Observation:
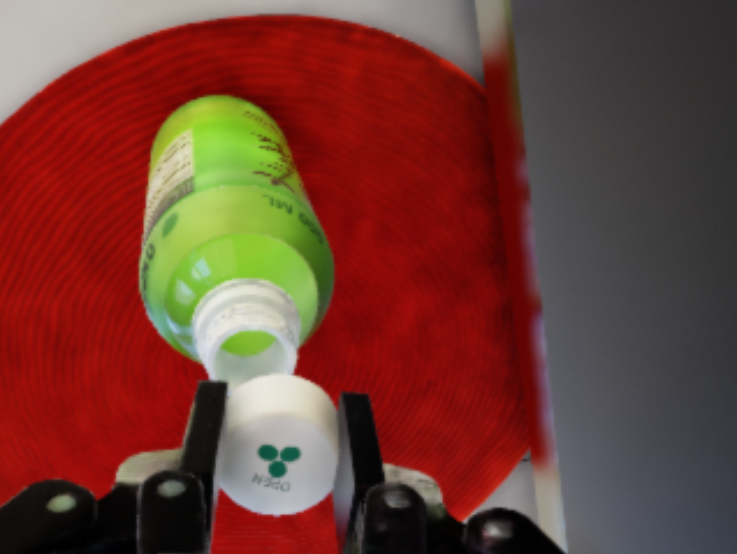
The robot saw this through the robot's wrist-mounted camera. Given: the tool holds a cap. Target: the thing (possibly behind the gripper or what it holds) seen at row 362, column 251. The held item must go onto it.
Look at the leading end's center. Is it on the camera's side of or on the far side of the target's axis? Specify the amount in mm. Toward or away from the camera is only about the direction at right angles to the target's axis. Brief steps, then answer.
Leading end at (279, 424), target at (251, 362)
Gap along the axis ≈ 28.1 mm
Pushed straight on, it lands at (268, 367)
Its miss has a component of 7.2 px away from the camera
Scale that way ≈ 3.08 px/mm
Offset = 7.2 / 3.08 = 2.3 mm
So: far side, 2.3 mm
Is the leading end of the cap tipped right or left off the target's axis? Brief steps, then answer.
Leading end at (279, 424)
10 mm back along its center line: (278, 447)
If it were straight, that would be at (283, 448)
The difference has a component of 4.9 px left
At about 4.22 px/mm, that's 4.9 / 4.22 = 1.2 mm
Its rear end leans asin(1.2 / 10) = 7° that way, so its leading end points right
So: right
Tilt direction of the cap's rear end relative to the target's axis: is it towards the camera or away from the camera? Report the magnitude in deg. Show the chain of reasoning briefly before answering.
Leading end at (279, 424)
10 mm back along its center line: (278, 447)
If it were straight, that would be at (283, 448)
The difference has a component of 1.2 px towards the camera
At about 3.41 px/mm, that's 1.2 / 3.41 = 0.4 mm
Its rear end leans asin(0.4 / 10) = 2° that way, so its leading end points away from the camera
So: towards, 2°
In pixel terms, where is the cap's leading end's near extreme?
(270, 372)
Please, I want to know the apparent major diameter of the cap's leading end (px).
121 px
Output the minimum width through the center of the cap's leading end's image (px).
101 px
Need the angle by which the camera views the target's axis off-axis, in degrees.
30°
